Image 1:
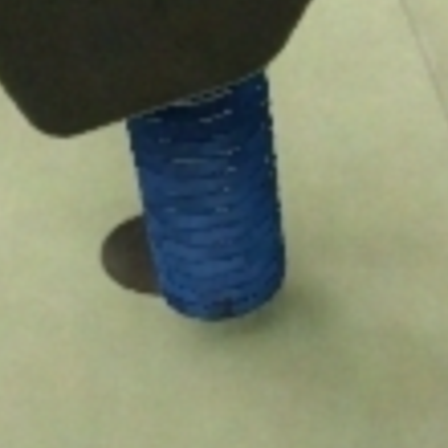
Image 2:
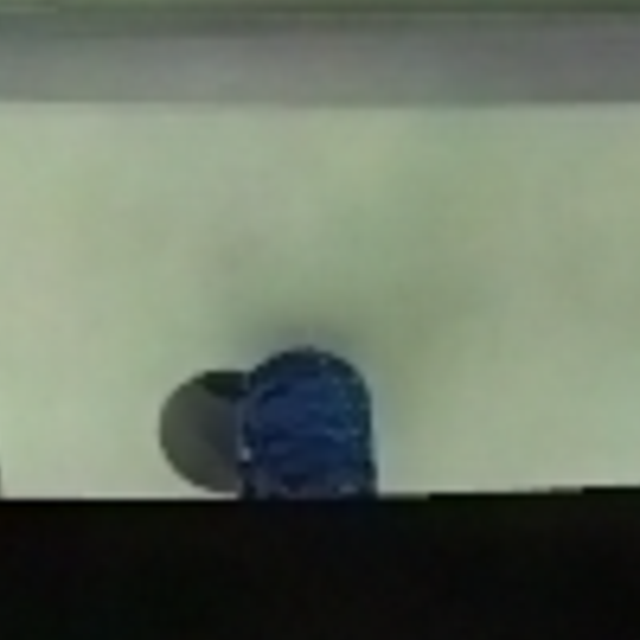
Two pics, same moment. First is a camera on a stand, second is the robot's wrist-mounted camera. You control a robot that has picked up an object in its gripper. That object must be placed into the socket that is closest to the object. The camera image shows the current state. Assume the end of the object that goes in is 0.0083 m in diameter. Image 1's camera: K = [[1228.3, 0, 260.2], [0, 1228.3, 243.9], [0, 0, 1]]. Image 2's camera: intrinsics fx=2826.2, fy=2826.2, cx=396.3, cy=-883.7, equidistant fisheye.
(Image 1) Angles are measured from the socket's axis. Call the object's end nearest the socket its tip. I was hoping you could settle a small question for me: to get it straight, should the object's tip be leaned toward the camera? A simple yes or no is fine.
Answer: Yes

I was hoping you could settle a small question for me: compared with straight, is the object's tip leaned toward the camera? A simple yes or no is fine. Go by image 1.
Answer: No

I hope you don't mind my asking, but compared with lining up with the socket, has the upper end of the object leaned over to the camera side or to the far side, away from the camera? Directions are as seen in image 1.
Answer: Camera side

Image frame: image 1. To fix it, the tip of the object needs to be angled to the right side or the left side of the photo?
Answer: It needs to be angled to the left side.

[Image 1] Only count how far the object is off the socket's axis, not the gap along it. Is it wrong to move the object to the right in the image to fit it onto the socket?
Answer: Yes

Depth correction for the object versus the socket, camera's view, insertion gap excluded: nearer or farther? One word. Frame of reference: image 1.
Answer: farther

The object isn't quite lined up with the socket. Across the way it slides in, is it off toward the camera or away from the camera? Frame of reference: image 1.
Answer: toward
